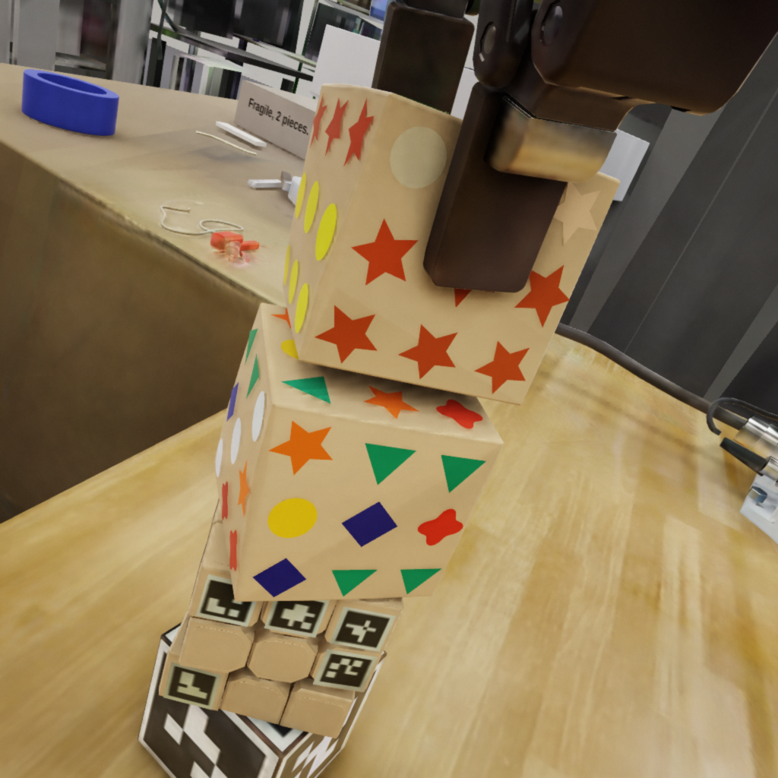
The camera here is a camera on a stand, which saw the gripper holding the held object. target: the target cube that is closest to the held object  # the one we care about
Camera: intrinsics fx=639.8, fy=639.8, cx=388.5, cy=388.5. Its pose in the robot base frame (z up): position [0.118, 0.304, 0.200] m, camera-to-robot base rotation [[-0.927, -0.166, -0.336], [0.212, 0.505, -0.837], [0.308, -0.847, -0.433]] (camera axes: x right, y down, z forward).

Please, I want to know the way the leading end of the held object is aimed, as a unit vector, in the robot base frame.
[0.01, 0.08, -1.00]
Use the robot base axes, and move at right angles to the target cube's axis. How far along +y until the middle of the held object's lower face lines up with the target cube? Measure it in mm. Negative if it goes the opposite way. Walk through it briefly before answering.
Move right ≈ -2.1 mm, along [-0.94, 0.34, 0.00]
Move to the far side ≈ -4.9 mm, along [-0.34, -0.94, 0.00]
y: -2.1 × 0.34 + -4.9 × -0.94 = 3.9 mm
So: 3.9
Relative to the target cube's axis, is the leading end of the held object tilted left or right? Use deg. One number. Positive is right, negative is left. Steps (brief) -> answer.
Leading end at (389, 343)
50 mm back along its center line: (453, 151)
If it were straight, that would be at (456, 153)
The difference has a component of 3.9 px left
At about 4.28 px/mm, that's 3.9 / 4.28 = 0.9 mm
Its upper end leans asin(0.9 / 50) = 1° that way, so its leading end points right
So: 1
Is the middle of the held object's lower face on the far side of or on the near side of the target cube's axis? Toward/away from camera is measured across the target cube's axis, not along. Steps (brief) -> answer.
Leading end at (389, 343), target cube at (374, 363)
Gap along the axis ≈ 4.8 mm
Pushed straight on, it lands at (384, 358)
Its miss has a component of 7.3 px to the far side
Scale that way ≈ 1.51 px/mm
Offset = 7.3 / 1.51 = 4.8 mm
So: Far side
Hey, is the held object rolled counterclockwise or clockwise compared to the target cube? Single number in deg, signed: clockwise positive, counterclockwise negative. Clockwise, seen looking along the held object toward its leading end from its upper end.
1
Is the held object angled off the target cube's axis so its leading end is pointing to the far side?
No
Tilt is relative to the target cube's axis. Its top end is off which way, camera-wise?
Away from the camera.
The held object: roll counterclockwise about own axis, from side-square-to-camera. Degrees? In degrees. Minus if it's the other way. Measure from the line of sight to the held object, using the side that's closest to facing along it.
19
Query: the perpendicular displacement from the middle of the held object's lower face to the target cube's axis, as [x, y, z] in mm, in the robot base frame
[3.7, 3.8, 0.0]
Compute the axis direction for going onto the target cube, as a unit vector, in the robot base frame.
[0.00, 0.00, -1.00]
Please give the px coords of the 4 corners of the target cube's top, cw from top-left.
(261, 298), (441, 336), (507, 440), (274, 402)
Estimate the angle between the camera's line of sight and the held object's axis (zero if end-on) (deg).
73
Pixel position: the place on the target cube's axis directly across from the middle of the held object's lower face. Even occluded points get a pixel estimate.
(379, 347)
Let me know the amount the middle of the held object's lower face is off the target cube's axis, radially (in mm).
5.3
